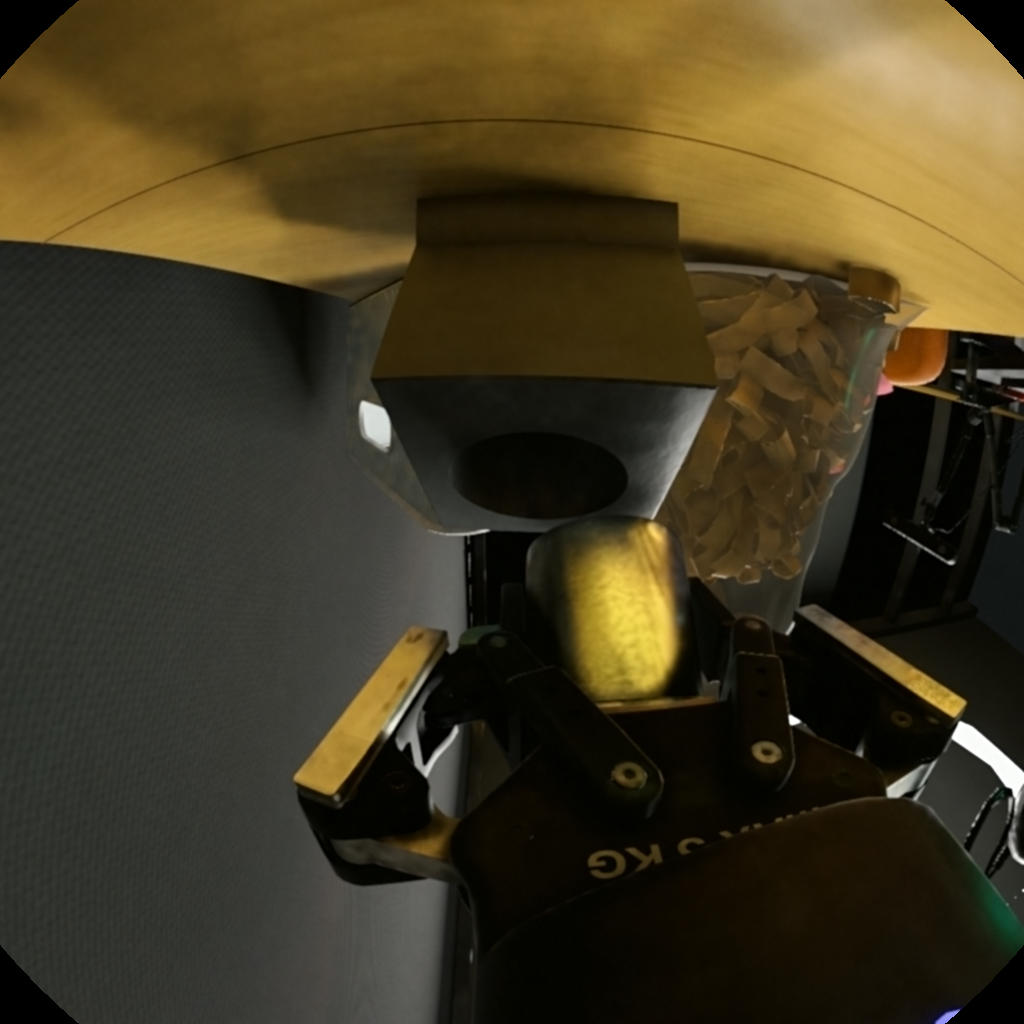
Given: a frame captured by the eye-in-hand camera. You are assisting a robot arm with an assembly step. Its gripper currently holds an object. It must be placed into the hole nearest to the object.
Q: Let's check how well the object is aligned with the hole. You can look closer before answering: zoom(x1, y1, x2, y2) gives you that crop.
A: zoom(420, 310, 870, 760)
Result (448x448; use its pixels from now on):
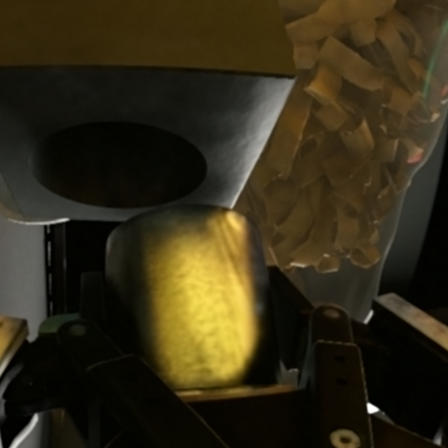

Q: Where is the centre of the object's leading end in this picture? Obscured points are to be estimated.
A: x=183, y=237

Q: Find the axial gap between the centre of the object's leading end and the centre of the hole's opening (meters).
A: 0.0139 m

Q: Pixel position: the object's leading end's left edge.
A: x=106, y=240

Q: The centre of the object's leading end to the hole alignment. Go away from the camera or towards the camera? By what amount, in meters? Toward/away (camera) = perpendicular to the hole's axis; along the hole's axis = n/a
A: towards, 0.0245 m

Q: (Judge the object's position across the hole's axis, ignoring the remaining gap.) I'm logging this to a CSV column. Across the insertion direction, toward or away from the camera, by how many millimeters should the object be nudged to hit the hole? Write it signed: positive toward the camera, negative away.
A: 24.5

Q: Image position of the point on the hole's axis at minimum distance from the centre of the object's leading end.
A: x=116, y=210

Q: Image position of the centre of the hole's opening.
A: x=117, y=172

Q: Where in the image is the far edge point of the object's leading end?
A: x=178, y=264

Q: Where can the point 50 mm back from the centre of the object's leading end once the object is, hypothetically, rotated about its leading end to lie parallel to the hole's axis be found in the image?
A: x=181, y=375

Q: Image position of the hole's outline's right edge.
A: x=208, y=173

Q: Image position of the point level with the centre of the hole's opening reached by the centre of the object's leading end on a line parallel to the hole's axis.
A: x=182, y=203

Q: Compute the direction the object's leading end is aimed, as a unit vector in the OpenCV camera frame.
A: [0.01, -0.88, 0.48]

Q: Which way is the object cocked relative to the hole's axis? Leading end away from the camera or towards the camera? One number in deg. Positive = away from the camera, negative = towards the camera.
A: 4

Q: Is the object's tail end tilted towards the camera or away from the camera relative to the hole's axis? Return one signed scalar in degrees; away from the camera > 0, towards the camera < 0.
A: -4

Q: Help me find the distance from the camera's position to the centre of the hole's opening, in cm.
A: 15.4 cm

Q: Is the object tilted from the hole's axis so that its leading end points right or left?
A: left

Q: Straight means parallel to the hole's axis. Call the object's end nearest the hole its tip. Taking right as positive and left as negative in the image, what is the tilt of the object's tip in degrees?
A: -3°

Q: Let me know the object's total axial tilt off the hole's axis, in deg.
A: 5 degrees
